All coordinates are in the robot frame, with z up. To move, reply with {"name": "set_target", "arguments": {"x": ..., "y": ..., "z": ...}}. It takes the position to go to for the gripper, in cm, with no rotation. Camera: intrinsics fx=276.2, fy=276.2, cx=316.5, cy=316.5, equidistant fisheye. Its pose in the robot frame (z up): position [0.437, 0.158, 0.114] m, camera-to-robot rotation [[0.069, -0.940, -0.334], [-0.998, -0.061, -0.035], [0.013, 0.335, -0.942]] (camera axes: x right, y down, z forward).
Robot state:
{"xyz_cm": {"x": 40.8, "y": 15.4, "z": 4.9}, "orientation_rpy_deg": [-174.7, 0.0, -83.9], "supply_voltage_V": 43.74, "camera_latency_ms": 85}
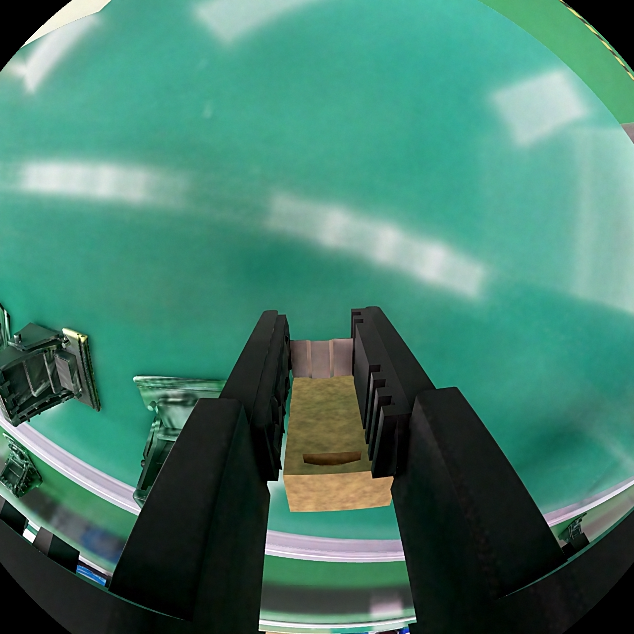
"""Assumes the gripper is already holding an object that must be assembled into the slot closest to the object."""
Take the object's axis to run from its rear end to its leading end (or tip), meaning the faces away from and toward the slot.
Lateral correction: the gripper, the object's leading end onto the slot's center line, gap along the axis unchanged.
{"name": "set_target", "arguments": {"x": 40.8, "y": 15.2, "z": 4.9}}
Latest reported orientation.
[-174.7, 0.0, -83.9]
